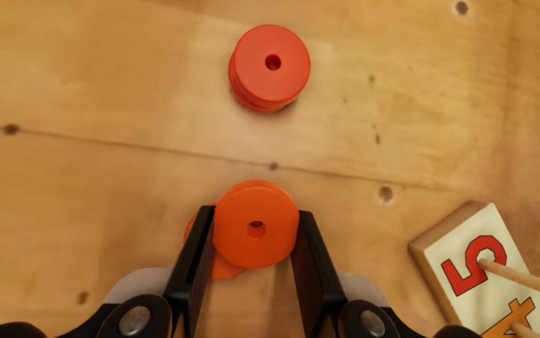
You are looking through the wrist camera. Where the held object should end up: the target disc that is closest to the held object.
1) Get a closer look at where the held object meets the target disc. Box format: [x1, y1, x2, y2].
[180, 100, 410, 330]
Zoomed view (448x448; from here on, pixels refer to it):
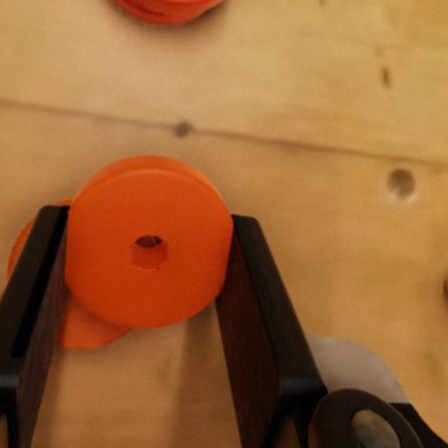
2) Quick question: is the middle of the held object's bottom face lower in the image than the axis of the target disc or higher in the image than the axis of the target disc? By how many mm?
higher, 12.8 mm
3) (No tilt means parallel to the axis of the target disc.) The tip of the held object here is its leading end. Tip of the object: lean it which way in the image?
Left
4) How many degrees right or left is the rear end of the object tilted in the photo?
2.2° left.
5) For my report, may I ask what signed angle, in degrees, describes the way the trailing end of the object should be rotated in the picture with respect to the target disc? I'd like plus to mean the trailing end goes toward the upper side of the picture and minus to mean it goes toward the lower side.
+15.1°
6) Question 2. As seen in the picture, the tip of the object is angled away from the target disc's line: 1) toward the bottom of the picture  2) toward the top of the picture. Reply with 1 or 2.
2
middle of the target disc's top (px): (85, 274)
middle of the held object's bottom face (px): (148, 231)
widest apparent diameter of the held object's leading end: 163 px
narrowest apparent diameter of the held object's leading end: 148 px
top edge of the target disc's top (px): (85, 197)
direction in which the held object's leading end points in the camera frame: [-0.09, -0.23, 0.97]
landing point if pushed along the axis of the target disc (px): (145, 221)
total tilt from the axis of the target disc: 15.3°
